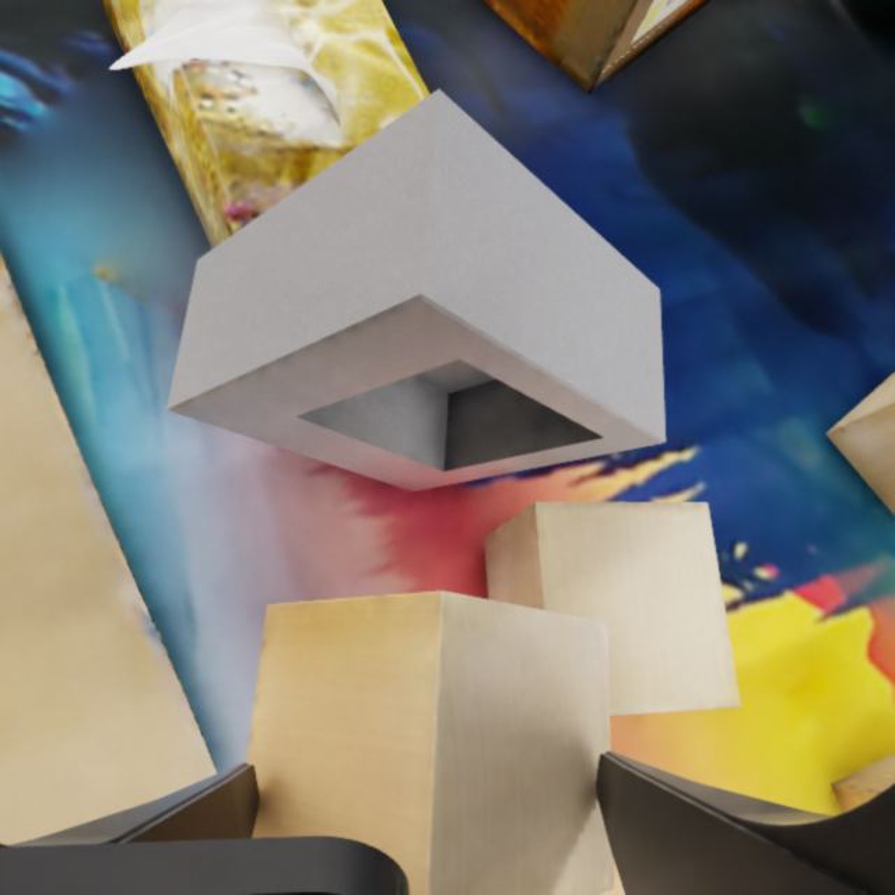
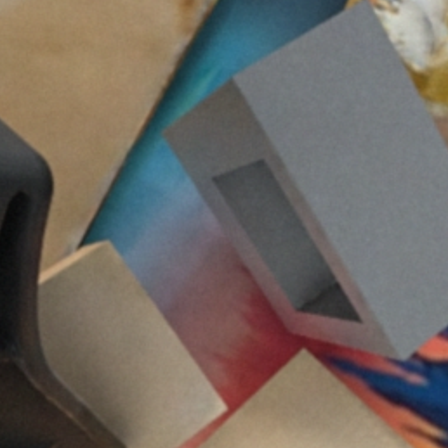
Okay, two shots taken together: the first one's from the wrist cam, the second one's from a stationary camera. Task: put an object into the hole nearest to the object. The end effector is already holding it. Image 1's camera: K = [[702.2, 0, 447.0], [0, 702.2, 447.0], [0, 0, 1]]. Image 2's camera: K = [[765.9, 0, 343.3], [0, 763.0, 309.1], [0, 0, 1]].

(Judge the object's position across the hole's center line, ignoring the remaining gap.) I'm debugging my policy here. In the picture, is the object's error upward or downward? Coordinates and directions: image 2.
Upward
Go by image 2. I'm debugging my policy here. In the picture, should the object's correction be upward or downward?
Downward
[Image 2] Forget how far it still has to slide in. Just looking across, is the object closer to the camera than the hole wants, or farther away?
closer
